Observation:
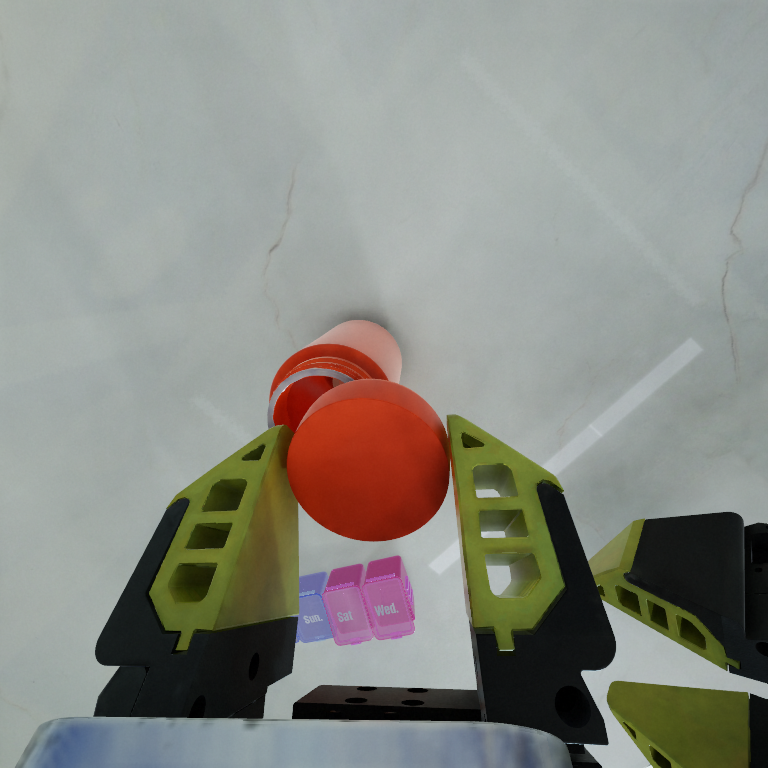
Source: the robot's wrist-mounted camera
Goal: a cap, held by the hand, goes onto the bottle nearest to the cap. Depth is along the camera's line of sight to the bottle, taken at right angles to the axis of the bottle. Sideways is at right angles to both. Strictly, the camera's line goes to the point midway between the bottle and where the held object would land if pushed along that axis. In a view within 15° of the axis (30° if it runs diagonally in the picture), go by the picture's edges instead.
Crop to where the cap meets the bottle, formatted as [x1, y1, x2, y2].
[160, 220, 540, 600]
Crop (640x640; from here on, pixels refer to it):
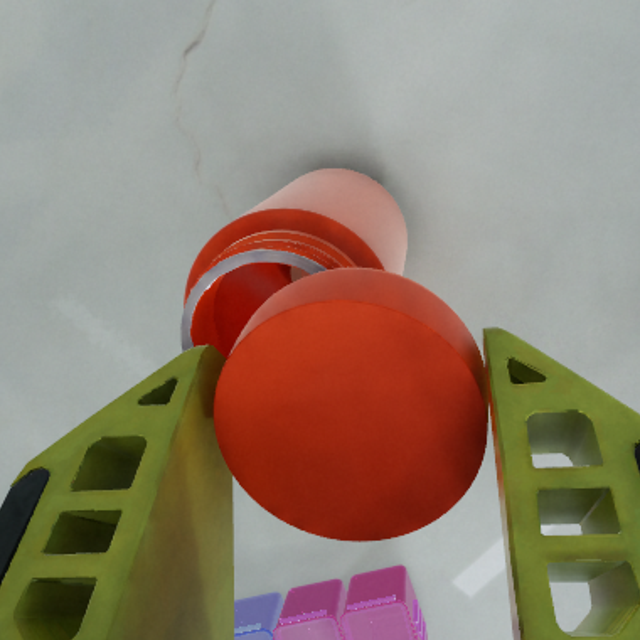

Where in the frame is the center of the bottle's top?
(271, 342)

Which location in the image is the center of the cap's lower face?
(359, 381)

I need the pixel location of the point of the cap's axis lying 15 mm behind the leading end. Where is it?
(350, 419)

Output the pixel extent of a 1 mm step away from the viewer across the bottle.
4.2

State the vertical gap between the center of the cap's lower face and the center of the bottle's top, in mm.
8.3 mm

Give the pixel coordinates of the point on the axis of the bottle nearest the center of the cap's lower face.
(262, 356)

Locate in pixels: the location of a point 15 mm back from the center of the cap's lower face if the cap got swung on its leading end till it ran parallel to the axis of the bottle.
(351, 415)

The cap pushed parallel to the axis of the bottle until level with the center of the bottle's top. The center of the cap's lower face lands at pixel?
(363, 365)

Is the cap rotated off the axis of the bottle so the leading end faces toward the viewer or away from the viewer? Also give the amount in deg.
Toward, 3.6°

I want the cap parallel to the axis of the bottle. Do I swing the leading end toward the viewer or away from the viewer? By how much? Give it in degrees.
Away, 3.6°
